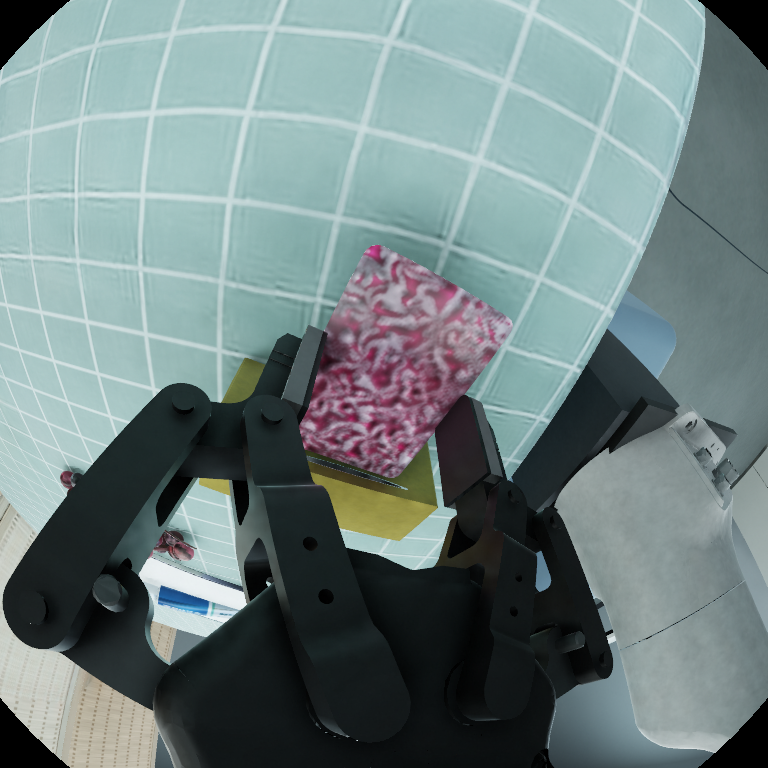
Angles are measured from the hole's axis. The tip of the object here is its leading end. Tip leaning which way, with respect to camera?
Toward the camera.

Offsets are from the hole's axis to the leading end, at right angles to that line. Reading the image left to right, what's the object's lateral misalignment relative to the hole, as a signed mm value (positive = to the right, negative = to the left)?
-3.4 mm

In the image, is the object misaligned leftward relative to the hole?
Yes

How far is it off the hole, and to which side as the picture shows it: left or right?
3.4 mm to the left
